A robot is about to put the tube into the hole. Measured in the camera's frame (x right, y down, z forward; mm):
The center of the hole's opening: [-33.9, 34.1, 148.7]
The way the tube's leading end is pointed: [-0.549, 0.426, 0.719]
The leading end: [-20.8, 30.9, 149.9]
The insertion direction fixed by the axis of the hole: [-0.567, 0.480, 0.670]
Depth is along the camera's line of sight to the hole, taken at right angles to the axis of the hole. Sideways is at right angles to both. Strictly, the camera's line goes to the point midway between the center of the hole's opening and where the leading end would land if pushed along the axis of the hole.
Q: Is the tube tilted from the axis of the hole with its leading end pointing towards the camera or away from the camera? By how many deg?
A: away, 4 deg

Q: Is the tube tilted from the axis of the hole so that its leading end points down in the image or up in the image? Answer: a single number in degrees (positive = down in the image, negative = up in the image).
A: -2

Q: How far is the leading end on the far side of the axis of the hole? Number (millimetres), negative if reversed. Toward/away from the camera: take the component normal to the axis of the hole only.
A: 9.4
